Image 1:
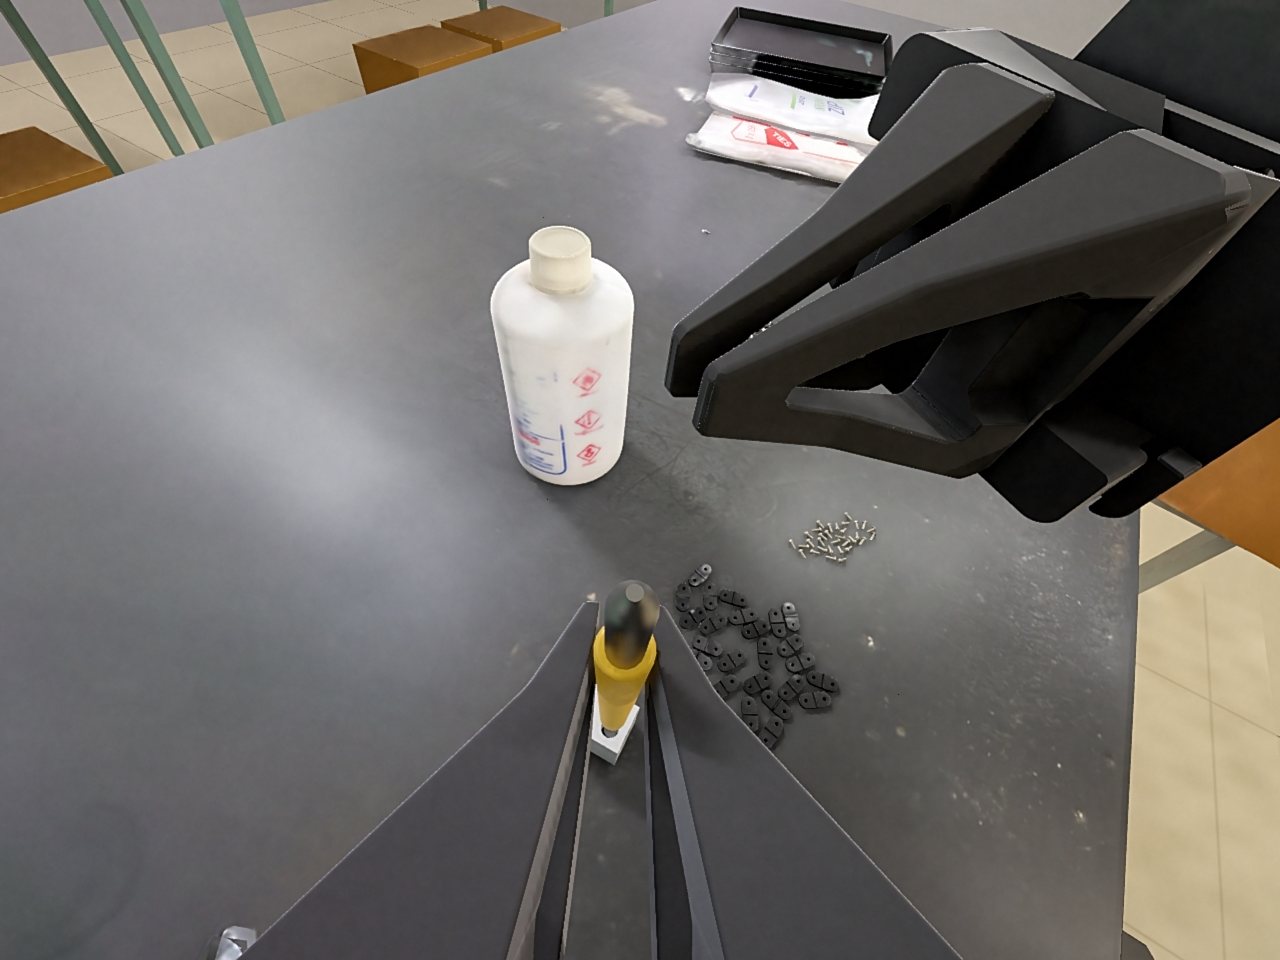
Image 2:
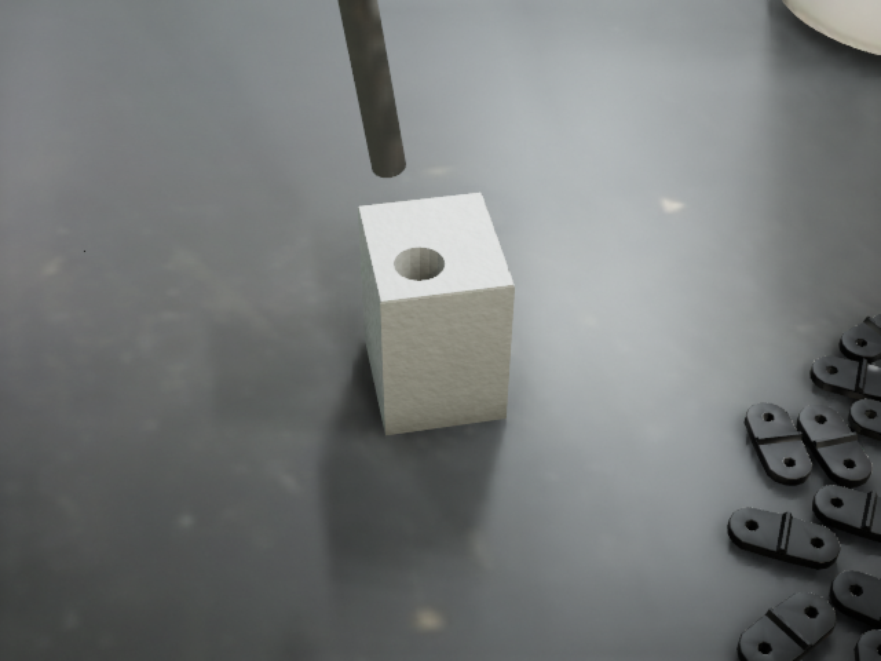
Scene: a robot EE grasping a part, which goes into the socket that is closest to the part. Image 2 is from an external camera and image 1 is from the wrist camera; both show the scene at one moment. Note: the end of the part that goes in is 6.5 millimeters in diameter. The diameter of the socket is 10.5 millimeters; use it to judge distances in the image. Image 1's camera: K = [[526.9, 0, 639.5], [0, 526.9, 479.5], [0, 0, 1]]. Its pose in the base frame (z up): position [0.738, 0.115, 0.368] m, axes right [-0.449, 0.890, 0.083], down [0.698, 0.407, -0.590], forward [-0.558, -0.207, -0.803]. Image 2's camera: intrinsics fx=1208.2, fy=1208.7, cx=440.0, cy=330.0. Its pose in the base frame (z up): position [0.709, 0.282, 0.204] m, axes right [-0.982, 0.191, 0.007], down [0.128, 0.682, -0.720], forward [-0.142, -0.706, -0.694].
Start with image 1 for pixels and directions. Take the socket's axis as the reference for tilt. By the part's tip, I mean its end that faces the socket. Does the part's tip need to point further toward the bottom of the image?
Yes
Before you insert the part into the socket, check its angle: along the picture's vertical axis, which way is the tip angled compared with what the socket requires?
Up
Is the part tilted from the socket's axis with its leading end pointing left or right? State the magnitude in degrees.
1.3° right
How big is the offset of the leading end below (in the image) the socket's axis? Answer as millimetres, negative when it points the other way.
+6.6
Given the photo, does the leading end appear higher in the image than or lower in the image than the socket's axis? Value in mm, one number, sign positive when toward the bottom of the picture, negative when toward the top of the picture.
+6.6
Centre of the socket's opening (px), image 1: (610, 728)
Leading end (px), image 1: (610, 730)
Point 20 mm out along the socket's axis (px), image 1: (611, 720)
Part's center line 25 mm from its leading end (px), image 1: (611, 727)
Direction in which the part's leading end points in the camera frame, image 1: [-0.06, 0.48, 0.88]
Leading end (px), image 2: (389, 168)
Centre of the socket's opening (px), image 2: (419, 263)
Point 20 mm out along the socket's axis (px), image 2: (418, 186)
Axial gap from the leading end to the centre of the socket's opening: 26.8 mm
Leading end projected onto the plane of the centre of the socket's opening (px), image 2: (392, 275)
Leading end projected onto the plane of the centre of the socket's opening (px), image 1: (608, 740)
